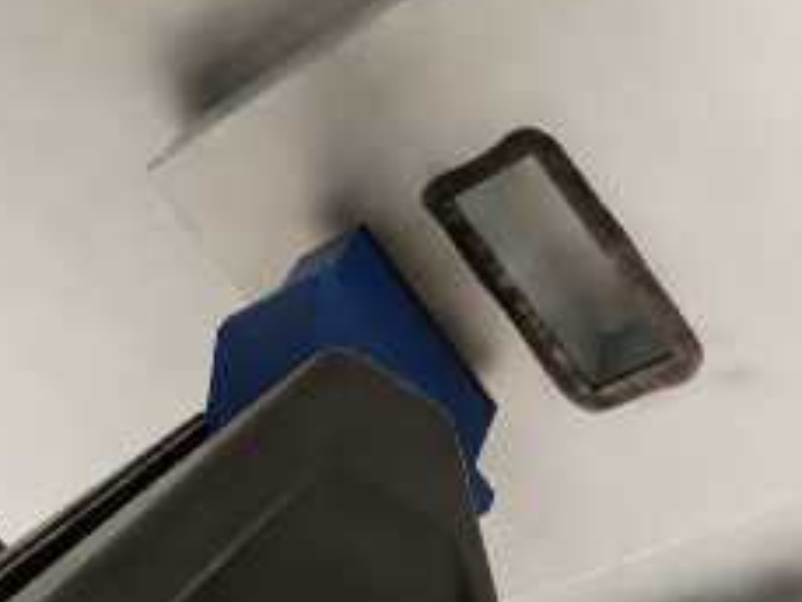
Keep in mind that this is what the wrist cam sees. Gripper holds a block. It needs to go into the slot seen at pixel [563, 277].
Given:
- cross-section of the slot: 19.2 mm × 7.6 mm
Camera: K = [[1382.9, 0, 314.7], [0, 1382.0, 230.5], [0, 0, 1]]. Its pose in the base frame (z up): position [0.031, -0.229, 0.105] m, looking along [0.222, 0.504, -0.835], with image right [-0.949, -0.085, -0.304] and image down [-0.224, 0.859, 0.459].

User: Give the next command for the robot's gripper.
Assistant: Move the block 9.9 mm right and 8.6 mm to the near side. Then guide it straight in.
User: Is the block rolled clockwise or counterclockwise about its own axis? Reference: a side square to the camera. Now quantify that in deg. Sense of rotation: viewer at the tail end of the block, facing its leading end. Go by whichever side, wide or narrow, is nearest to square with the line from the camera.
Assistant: clockwise, 31 deg
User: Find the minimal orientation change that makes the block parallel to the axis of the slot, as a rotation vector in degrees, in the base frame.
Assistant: [0, -1, 0]
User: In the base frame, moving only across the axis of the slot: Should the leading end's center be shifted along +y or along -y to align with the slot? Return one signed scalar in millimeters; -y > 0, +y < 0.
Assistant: 6.7
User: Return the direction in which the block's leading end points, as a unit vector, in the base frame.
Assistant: [-0.02, 0.01, -1.00]
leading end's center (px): (399, 332)
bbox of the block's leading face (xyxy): [299, 221, 498, 435]
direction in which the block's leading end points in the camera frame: [0.32, -0.45, 0.83]
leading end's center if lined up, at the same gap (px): (557, 294)
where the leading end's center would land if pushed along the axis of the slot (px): (407, 315)
